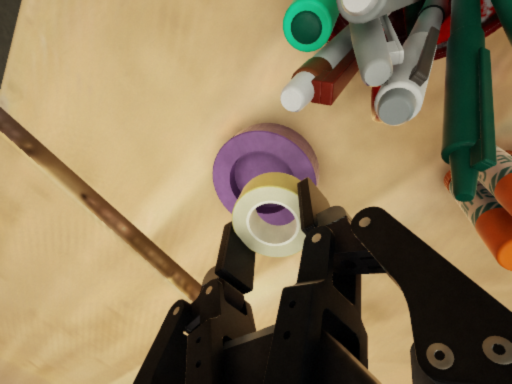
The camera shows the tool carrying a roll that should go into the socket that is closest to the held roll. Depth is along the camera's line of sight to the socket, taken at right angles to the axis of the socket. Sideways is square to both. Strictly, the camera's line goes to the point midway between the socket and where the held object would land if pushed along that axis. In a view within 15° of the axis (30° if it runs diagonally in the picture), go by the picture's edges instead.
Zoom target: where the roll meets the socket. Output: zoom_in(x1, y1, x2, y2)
zoom_in(240, 70, 440, 270)
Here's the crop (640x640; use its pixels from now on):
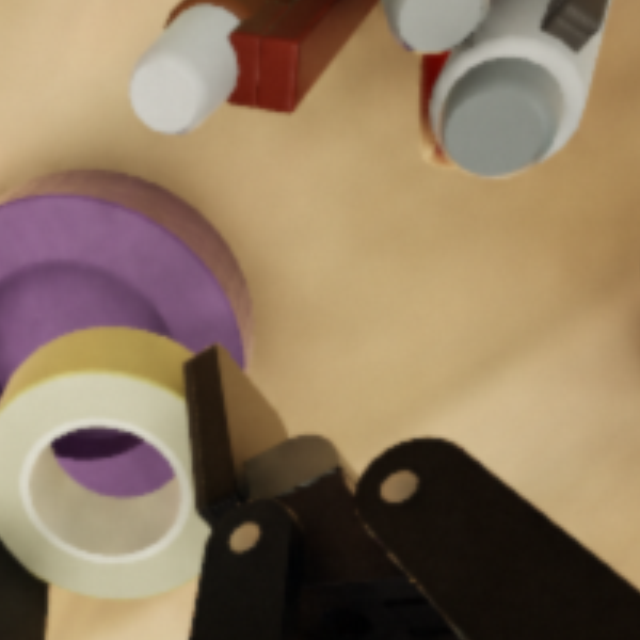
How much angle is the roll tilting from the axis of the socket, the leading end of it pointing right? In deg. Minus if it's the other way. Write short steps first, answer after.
Leading end at [117, 439]
10 mm back along its center line: [110, 467]
If it were straight, that would be at [105, 467]
The difference has a component of 5.0 px right
At about 5.79 px/mm, that's 5.0 / 5.79 = 0.9 mm
Its back end leans asin(0.9 / 10) = 5° that way, so its leading end points left
So: -5
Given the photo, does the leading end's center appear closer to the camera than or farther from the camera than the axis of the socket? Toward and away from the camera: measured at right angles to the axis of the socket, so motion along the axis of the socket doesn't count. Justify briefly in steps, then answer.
Leading end at [117, 439], socket at [69, 364]
Gap along the axis ≈ 41.8 mm
Pushed straight in, it lands at [158, 348]
Its miss has a component of 57.4 px closer to the camera
Scale that way ≈ 3.91 px/mm
Offset = 57.4 / 3.91 = 14.7 mm
So: closer
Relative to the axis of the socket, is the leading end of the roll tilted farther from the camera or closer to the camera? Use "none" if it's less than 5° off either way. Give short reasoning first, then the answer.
Leading end at [117, 439]
10 mm back along its center line: [110, 467]
If it were straight, that would be at [105, 467]
The difference has a component of 1.9 px closer to the camera
At about 4.79 px/mm, that's 1.9 / 4.79 = 0.4 mm
Its back end leans asin(0.4 / 10) = 2° that way, so its leading end points farther from the camera
So: none
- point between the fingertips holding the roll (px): [110, 449]
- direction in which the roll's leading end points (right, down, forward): [0.19, -0.45, 0.87]
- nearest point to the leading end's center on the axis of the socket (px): [11, 455]
